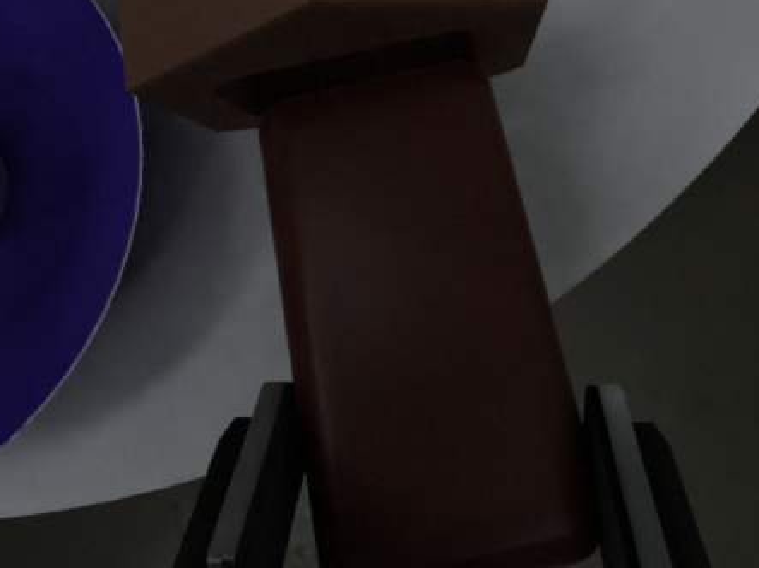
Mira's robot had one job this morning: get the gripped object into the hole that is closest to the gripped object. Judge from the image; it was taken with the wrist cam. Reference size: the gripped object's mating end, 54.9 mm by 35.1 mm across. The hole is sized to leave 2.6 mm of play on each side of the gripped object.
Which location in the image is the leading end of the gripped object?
(375, 92)
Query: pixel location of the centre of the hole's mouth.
(355, 78)
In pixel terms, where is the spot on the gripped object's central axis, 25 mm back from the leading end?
(395, 192)
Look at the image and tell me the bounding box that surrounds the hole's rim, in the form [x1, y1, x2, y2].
[201, 24, 482, 119]
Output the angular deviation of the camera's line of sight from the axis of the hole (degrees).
75
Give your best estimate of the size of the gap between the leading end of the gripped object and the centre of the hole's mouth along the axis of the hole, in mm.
3.0
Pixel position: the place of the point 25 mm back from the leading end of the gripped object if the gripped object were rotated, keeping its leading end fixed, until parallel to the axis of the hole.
(395, 192)
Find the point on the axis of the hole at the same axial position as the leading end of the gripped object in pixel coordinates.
(357, 90)
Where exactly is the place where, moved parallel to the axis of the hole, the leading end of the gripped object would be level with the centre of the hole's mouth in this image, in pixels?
(373, 81)
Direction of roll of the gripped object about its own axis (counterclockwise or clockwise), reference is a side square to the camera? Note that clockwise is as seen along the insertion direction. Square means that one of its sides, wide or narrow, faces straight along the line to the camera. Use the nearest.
counterclockwise
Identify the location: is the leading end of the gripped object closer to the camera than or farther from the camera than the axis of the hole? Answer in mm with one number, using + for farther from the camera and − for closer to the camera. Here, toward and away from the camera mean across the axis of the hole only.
5.9
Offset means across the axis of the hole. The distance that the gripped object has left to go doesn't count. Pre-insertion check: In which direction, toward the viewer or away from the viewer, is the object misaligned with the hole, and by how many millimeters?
Away from the viewer, 5.9 mm
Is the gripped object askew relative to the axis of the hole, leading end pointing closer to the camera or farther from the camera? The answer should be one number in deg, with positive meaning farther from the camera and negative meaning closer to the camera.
3
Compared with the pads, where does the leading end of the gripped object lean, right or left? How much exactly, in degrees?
13° left
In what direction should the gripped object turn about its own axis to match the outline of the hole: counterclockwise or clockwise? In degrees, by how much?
1° clockwise
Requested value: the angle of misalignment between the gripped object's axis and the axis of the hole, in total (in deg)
3
